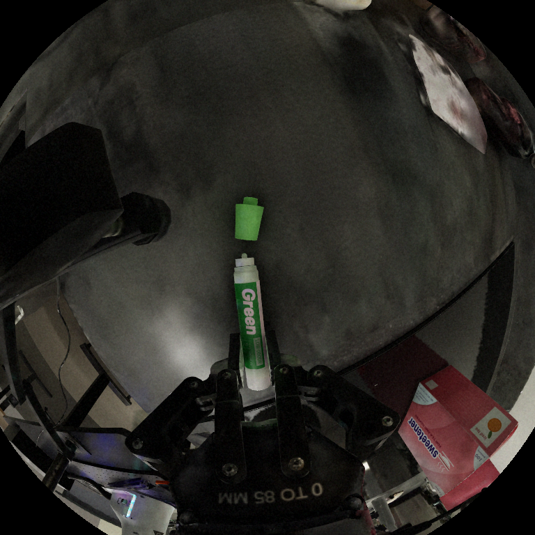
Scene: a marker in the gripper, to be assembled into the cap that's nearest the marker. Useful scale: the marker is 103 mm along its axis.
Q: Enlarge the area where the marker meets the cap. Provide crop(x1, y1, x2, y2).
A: crop(190, 200, 300, 310)
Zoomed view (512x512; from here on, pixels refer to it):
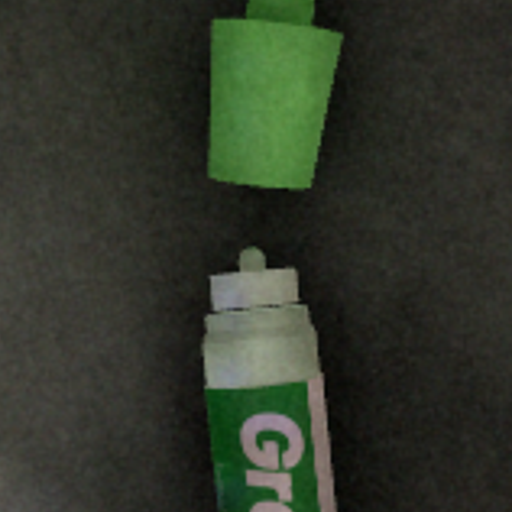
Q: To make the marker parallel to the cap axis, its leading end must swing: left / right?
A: Right
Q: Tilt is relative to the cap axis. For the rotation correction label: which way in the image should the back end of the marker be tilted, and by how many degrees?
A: Left, 11°
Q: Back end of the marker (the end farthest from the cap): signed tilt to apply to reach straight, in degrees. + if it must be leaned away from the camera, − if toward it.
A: 11°
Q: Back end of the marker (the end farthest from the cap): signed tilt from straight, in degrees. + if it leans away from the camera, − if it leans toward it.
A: -11°
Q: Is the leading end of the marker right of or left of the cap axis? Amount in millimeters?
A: 0.3 mm left
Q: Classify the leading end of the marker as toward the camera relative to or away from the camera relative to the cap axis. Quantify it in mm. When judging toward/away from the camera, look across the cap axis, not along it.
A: Can't tell exactly from this view: somewhere between 4.0 mm toward and 17.0 mm away. A closer look or another angle would help.
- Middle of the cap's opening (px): (259,181)
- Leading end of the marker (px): (250,247)
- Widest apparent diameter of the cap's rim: 94 px
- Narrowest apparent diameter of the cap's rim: 9 px
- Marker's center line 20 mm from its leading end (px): (263,380)
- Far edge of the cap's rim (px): (260,177)
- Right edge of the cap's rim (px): (306,186)
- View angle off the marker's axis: 88°
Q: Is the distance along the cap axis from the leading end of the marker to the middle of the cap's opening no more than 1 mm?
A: No
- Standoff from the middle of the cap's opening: 10.0 mm
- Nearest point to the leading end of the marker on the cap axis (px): (252,247)
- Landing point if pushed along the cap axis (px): (257,180)
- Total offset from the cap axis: 0.7 mm
